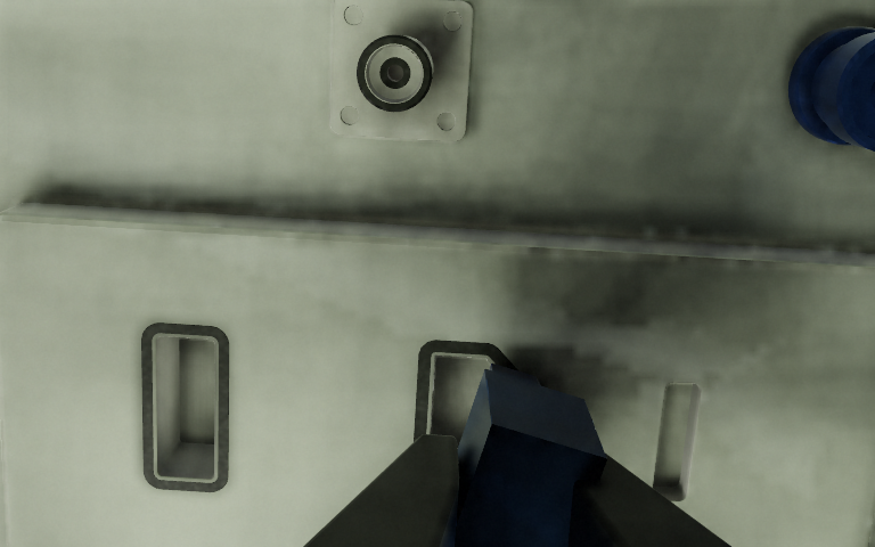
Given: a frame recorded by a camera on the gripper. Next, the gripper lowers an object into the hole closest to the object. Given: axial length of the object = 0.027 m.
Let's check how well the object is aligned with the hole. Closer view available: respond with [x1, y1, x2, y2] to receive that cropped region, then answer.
[340, 267, 620, 547]
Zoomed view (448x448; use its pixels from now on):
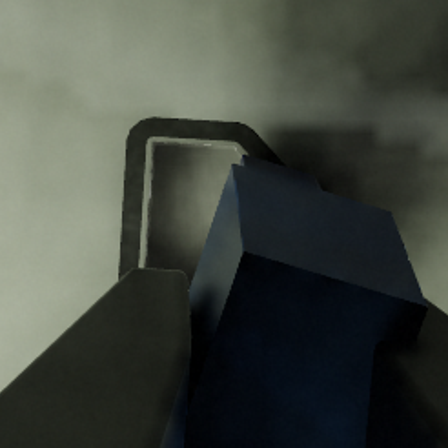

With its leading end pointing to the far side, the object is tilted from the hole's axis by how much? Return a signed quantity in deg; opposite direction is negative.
0.9

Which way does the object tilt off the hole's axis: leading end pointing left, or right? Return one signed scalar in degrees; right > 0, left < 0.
-0.3

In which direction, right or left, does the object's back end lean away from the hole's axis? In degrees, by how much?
0.3 degrees right

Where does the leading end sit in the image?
[257, 263]

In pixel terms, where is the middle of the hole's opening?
[206, 254]

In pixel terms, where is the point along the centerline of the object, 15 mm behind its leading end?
[270, 345]

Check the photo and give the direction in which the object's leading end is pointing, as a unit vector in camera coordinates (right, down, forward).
[0.00, -0.23, 0.97]

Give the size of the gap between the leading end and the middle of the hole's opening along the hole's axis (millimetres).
2.4

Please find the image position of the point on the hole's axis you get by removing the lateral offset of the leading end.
[207, 266]

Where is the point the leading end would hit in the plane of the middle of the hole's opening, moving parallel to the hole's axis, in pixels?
[256, 251]

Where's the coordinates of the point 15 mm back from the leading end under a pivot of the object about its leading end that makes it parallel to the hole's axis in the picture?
[269, 348]
